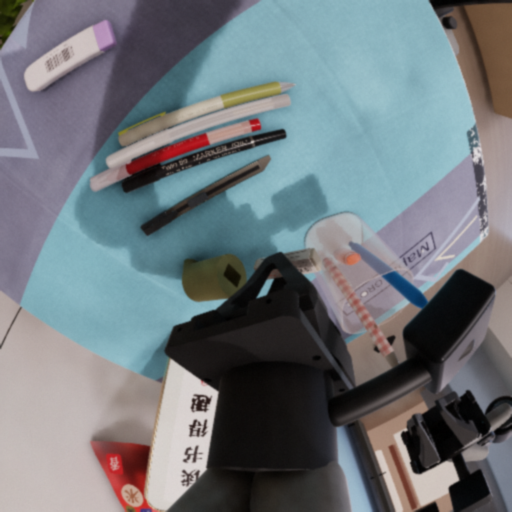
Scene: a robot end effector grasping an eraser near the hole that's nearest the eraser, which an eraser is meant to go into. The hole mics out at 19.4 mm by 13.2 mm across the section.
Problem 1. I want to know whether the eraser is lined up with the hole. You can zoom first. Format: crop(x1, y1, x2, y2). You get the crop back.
crop(150, 190, 320, 360)
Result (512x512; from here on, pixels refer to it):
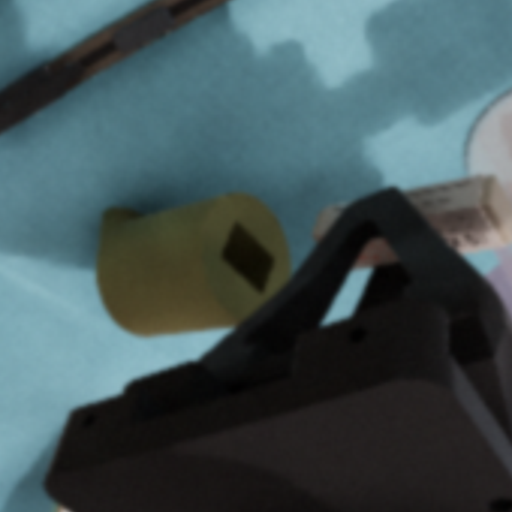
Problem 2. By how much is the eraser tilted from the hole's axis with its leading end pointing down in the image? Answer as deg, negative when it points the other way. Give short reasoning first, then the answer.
Leading end at (330, 240)
50 mm back along its center line: (501, 209)
If it were straight, that would be at (500, 205)
The difference has a component of 4.0 px down in the image
At about 4.24 px/mm, that's 4.0 / 4.24 = 0.9 mm
Its tail end leans asin(0.9 / 50) = 1° that way, so its leading end points up in the image
Answer: -1
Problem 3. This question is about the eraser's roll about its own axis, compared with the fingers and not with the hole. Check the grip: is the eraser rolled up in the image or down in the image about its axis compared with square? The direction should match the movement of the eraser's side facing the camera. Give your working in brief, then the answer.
Across its leading end, its midline runs from (325, 254) to (334, 226)
Square in the fingers, that would run from (324, 253) to (335, 228)
So it's rolled about 7° down in the image
Answer: Down
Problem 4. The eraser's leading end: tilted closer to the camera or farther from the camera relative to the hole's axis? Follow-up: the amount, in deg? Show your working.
Leading end at (330, 240)
50 mm back along its center line: (501, 209)
If it were straight, that would be at (500, 205)
The difference has a component of 1.1 px farther from the camera
At about 1.58 px/mm, that's 1.1 / 1.58 = 0.7 mm
Its tail end leans asin(0.7 / 50) = 1° that way, so its leading end points closer to the camera
Answer: Closer, 1°
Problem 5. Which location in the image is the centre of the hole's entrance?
(249, 257)
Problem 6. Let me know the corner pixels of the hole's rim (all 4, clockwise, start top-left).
(235, 219), (275, 258), (262, 295), (220, 256)
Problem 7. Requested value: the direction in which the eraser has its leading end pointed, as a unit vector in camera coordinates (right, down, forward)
[-0.81, 0.17, 0.57]
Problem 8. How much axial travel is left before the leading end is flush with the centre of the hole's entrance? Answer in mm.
26.8 mm
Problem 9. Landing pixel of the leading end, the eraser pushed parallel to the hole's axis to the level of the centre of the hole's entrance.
(255, 255)
